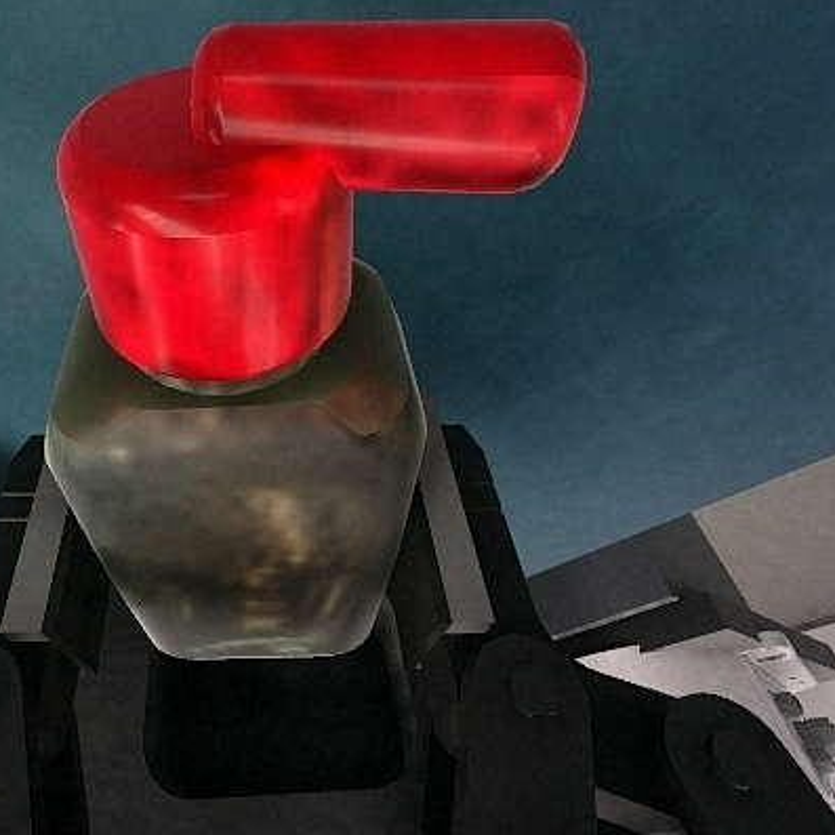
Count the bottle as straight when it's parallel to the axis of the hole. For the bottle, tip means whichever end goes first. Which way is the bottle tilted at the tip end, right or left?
Left
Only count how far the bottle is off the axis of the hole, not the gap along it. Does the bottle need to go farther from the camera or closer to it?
Closer to the camera, by 17.7 mm.
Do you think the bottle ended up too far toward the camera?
No
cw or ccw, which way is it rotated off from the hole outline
cw
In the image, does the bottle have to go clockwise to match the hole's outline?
No.
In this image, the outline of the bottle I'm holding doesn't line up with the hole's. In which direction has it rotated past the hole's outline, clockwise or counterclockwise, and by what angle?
Clockwise, 1.8°.
